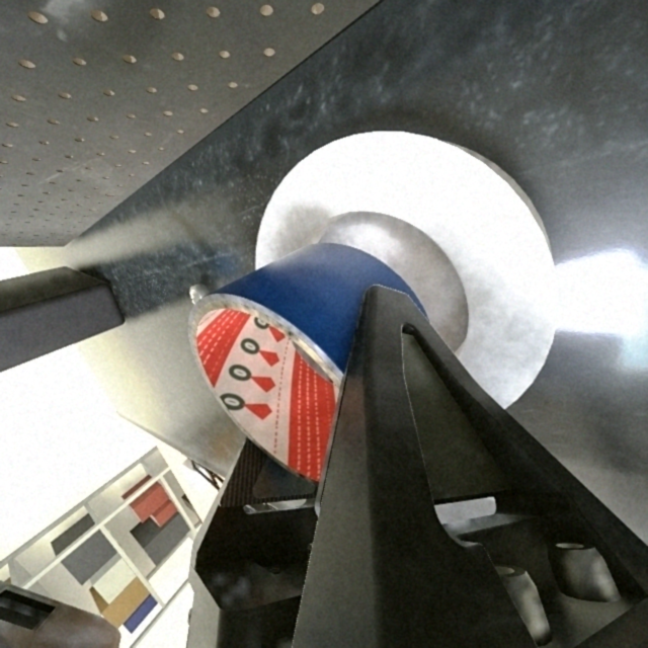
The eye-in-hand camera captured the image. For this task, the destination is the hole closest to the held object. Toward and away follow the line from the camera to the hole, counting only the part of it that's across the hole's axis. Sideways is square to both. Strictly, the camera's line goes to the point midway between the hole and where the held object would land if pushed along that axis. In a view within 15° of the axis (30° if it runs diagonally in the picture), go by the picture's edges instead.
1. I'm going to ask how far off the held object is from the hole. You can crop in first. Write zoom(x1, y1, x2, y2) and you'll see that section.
zoom(220, 130, 620, 530)
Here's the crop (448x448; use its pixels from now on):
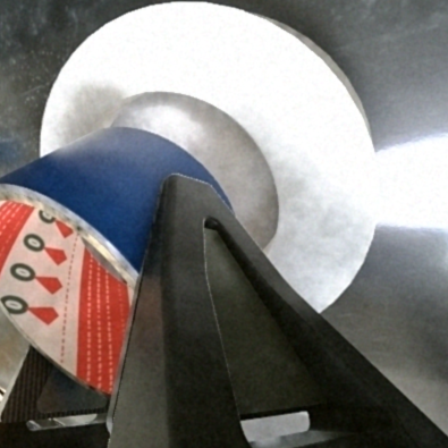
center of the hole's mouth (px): [160, 205]
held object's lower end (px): [136, 227]
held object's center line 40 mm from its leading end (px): [72, 291]
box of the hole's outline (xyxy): [78, 91, 278, 294]
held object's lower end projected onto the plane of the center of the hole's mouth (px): [143, 222]
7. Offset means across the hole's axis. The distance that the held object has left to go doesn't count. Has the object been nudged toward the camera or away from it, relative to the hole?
Away from it
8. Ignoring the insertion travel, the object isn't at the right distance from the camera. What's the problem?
It's too far from the camera.
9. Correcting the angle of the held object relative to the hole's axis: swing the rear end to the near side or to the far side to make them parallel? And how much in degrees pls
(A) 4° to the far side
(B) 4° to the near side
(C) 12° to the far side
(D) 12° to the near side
B
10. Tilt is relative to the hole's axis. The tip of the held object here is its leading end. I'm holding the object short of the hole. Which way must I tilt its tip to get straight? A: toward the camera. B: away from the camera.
B
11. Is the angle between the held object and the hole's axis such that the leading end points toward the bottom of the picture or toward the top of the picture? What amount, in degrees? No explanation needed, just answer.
up, 3°
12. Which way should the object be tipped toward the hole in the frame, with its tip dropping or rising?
dropping
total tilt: 5°
